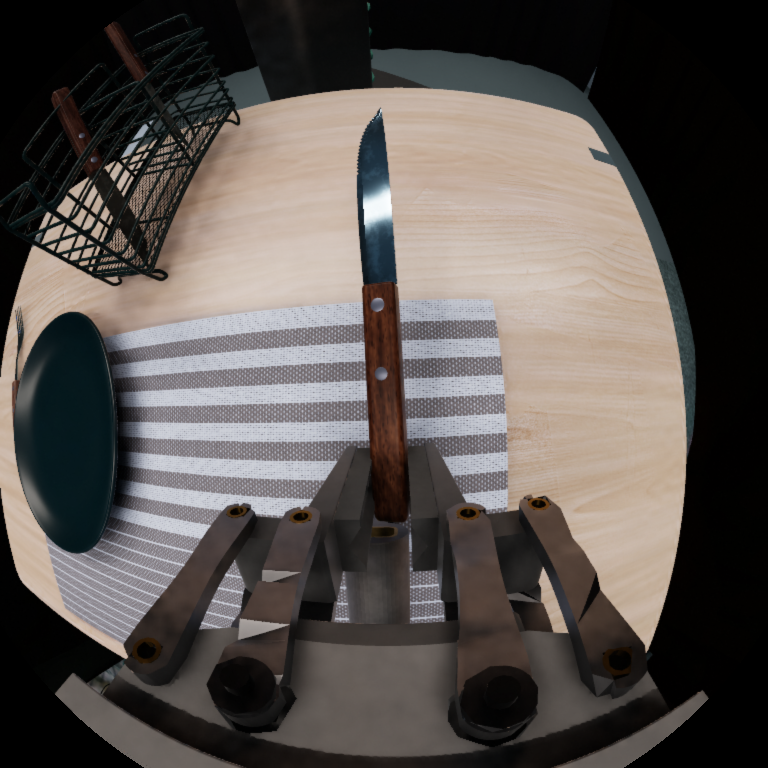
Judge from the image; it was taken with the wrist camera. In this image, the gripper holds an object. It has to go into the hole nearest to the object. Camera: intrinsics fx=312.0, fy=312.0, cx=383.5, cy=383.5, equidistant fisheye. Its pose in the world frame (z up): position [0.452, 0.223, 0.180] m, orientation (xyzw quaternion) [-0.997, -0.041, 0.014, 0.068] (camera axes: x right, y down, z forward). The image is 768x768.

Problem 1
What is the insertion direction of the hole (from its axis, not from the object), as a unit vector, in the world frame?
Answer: [0.12, -0.99, 0.00]
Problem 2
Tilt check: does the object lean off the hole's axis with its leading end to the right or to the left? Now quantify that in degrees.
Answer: Right, 1 degree
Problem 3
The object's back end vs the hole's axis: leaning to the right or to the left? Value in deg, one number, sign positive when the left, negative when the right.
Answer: 1
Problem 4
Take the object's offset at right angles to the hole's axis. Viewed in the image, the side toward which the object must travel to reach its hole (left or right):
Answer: Left
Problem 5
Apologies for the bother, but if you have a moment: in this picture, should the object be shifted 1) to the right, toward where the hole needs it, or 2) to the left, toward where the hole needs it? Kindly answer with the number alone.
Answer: 2
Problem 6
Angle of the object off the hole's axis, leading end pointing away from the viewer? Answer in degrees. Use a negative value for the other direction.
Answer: 8
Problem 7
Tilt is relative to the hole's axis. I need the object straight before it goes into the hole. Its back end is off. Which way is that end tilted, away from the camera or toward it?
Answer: Toward the camera.
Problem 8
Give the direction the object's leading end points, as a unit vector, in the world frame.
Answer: [0.13, -0.98, -0.15]
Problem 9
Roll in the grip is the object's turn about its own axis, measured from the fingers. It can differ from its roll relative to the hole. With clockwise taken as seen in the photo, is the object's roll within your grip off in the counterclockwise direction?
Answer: No
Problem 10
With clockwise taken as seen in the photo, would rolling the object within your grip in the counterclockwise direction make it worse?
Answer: No
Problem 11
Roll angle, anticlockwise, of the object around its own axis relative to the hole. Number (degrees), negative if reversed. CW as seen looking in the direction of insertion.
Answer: -14
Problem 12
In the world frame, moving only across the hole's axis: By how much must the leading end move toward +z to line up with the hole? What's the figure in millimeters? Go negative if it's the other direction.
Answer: 0.2
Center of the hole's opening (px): (375, 531)
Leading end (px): (392, 519)
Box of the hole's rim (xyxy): [355, 527, 394, 536]
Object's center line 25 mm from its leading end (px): (389, 465)
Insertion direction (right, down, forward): [0.03, 0.99, -0.14]
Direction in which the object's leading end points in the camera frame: [0.05, 1.00, 0.01]
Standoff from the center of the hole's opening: 5.6 mm
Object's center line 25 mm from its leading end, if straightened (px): (390, 463)
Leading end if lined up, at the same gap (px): (375, 520)
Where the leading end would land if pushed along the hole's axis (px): (393, 531)
